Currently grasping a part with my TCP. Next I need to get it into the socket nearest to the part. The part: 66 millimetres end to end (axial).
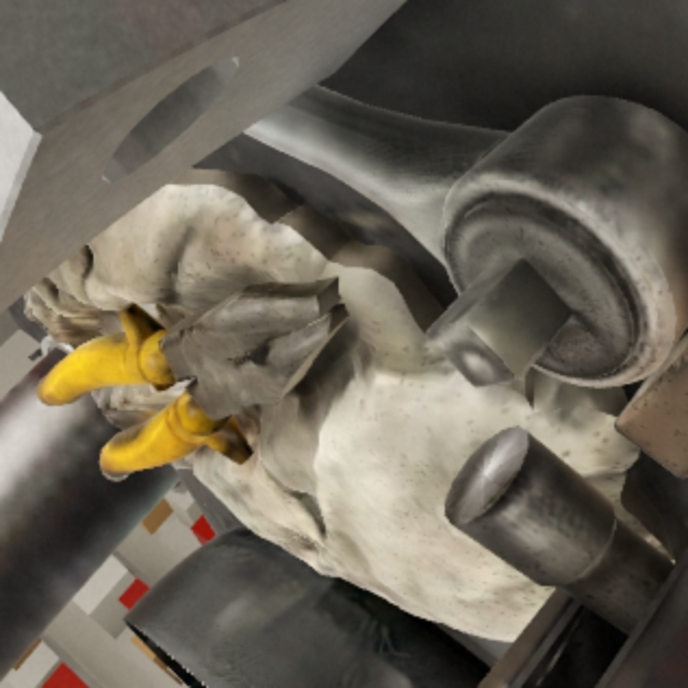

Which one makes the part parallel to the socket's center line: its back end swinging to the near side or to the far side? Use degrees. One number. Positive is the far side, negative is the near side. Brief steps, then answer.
If it were straight, the part would be seen about 111° from end-on
It's seen about 113° from end-on
Its back end leans 113 - 111 = 2° to the far side, so its leading end points to the near side
Answer: -2
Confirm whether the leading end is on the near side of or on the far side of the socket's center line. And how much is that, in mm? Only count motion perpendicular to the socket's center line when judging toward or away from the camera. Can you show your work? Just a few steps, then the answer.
Leading end at (484, 474), socket at (170, 120)
Gap along the axis ≈ 49.6 mm
Pushed straight in, it lands at (165, 115)
Its miss has a component of 7.4 px to the near side
Scale that way ≈ 2.11 px/mm
Offset = 7.4 / 2.11 = 3.5 mm
Answer: 3.5 mm to the near side
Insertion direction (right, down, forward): [-0.63, -0.71, -0.31]
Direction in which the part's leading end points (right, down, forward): [-0.74, -0.57, -0.35]
